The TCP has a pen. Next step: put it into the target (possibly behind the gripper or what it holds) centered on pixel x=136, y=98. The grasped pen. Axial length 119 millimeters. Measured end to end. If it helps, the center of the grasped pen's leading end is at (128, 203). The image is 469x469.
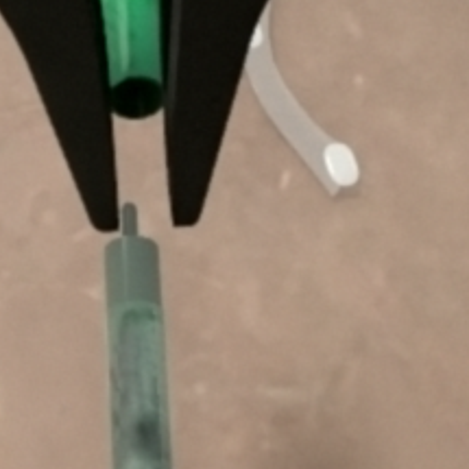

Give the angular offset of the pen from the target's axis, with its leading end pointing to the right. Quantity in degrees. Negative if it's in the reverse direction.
1

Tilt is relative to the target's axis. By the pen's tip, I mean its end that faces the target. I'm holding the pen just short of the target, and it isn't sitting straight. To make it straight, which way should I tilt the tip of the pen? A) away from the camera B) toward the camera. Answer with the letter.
A

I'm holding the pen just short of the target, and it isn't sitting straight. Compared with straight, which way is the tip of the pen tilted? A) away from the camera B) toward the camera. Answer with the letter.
B

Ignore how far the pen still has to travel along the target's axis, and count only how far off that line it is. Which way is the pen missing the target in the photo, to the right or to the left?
It's missing it to the left.

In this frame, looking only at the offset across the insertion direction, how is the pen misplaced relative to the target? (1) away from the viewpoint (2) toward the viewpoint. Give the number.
2

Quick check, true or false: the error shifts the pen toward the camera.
True

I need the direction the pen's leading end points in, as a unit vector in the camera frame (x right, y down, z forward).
[-0.05, -0.95, 0.32]

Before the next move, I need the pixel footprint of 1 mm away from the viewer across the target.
5.1

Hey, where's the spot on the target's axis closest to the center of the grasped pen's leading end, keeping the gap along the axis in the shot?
(144, 205)

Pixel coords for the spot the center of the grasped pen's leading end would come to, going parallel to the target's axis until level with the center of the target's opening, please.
(120, 95)

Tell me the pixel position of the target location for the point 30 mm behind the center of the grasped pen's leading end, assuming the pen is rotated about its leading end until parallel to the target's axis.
(143, 405)

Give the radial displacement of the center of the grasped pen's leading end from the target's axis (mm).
2.2 mm
